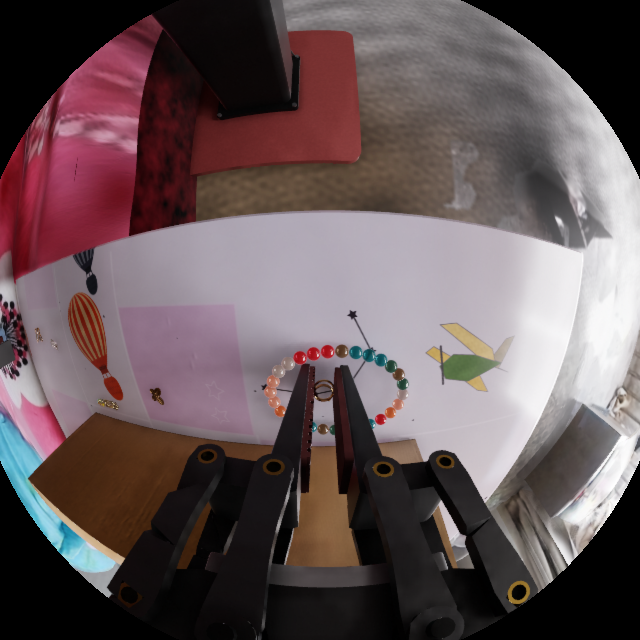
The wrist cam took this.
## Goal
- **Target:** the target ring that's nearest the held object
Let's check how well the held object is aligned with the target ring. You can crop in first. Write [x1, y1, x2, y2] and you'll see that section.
[270, 330, 370, 430]
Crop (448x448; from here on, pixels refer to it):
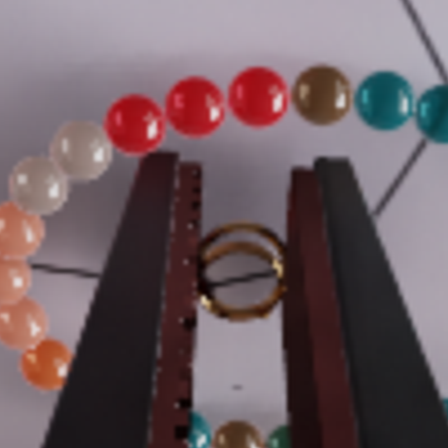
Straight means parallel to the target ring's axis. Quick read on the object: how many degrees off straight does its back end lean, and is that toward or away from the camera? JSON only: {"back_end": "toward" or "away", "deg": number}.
{"back_end": "toward", "deg": 22}
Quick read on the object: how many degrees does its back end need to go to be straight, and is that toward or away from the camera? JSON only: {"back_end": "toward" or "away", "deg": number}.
{"back_end": "away", "deg": 22}
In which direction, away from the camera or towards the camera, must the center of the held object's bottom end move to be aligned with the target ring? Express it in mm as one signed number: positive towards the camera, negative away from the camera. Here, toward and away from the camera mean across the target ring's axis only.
-6
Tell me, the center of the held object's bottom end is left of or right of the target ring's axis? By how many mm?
0 mm
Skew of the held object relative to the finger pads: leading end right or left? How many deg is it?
Hard to tell from this view: somewhere between 48° left and 9° right. I'd look again from closer, or from another side.
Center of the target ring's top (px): (241, 288)
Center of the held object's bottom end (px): (238, 268)
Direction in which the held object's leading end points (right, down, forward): [-0.01, 0.10, 0.99]
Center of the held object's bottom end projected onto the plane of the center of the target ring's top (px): (238, 249)
